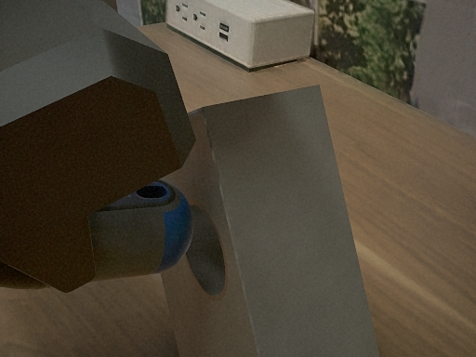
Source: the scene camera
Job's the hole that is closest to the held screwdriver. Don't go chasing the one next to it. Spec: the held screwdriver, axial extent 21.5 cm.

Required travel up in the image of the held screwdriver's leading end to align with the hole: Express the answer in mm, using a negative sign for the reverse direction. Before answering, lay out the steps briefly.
Leading end at [185, 222], hole at [202, 250]
Gap along the axis ≈ 5.3 mm
Pushed straight in, it lands at [199, 218]
Its miss has a component of 31.9 px up in the image
Scale that way ≈ 2.75 px/mm
Offset = 31.9 / 2.75 = 11.6 mm
Answer: -11.6
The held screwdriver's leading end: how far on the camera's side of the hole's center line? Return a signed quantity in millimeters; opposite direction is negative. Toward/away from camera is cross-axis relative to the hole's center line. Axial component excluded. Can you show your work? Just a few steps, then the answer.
Leading end at [185, 222], hole at [202, 250]
Gap along the axis ≈ 5.3 mm
Pushed straight in, it lands at [199, 218]
Its miss has a component of 5.6 px toward the camera
Scale that way ≈ 1.06 px/mm
Offset = 5.6 / 1.06 = 5.3 mm
Answer: 5.3
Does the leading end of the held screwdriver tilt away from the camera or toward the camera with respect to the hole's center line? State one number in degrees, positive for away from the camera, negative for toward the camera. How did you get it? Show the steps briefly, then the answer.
If it were straight, the held screwdriver would be seen about 68° from end-on
It's seen about 63° from end-on
Its rear end leans 68 - 63 = 5° toward the camera, so its leading end points away from the camera
Answer: 5
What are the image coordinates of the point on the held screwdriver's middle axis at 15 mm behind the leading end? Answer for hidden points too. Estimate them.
[147, 225]
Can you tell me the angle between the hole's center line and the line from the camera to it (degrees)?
68
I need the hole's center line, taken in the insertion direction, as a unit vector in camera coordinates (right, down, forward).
[0.87, -0.22, 0.45]
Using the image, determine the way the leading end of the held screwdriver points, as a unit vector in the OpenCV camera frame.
[0.85, -0.05, 0.52]
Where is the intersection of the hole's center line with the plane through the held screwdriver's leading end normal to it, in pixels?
[189, 254]
